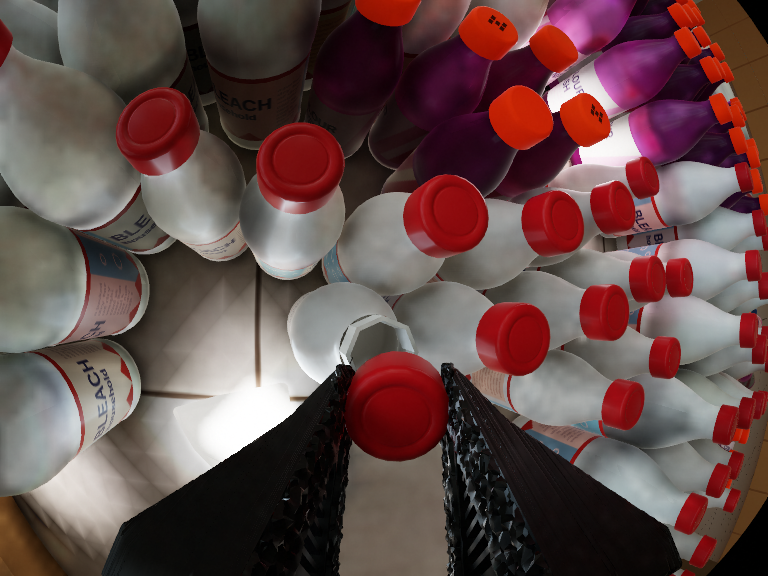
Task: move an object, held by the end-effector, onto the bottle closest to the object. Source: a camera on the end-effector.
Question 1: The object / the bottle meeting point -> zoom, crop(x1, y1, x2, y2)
crop(210, 190, 470, 450)
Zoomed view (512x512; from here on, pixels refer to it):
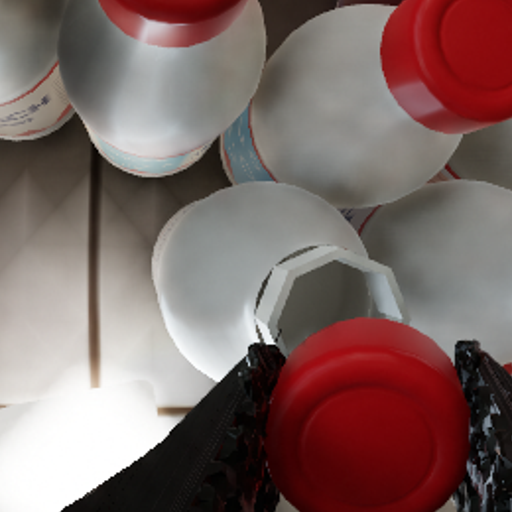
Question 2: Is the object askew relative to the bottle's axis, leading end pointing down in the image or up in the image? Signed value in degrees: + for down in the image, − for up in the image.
-7
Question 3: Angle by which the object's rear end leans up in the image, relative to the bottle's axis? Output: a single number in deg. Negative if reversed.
-7
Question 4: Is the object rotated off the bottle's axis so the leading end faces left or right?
Right
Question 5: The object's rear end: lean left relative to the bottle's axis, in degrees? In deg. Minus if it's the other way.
20
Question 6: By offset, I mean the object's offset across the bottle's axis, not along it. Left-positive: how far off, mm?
-1.6 mm
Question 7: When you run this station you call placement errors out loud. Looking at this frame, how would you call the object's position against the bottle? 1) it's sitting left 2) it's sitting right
2
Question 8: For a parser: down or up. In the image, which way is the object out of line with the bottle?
down
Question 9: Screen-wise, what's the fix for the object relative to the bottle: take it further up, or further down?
Take it further up on the screen.
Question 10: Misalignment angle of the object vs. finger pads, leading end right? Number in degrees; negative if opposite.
0
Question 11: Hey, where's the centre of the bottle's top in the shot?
(341, 322)
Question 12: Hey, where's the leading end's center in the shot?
(368, 410)
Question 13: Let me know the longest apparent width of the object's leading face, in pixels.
193
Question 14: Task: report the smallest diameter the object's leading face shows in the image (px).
175
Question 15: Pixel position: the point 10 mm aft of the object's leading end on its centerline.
(367, 437)
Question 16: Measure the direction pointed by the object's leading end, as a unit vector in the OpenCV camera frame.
[0.04, -0.06, 1.00]
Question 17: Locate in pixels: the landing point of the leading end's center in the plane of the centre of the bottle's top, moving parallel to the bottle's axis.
(350, 396)
